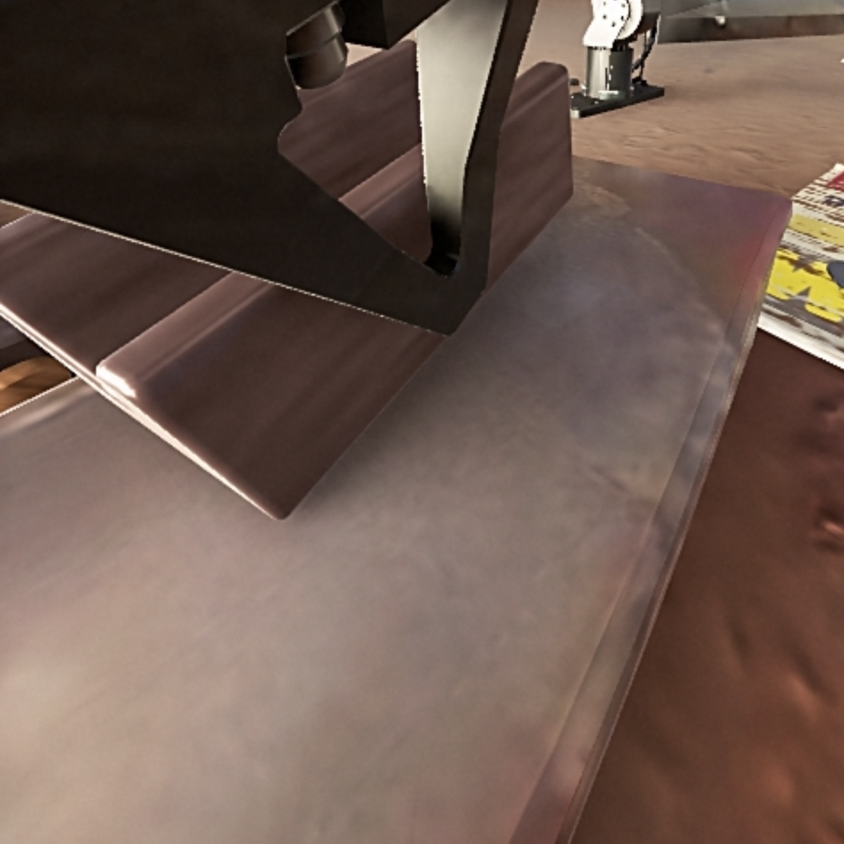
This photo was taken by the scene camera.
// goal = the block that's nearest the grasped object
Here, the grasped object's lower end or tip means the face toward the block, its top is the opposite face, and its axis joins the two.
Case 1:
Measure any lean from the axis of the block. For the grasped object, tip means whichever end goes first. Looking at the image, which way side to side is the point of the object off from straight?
Right
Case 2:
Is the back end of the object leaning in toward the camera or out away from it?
toward
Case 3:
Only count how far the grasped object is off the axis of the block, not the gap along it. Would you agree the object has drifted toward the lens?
Yes
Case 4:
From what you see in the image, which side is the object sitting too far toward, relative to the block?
The left
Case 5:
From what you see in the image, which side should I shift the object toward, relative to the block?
The right
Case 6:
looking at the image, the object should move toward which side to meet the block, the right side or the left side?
the right side
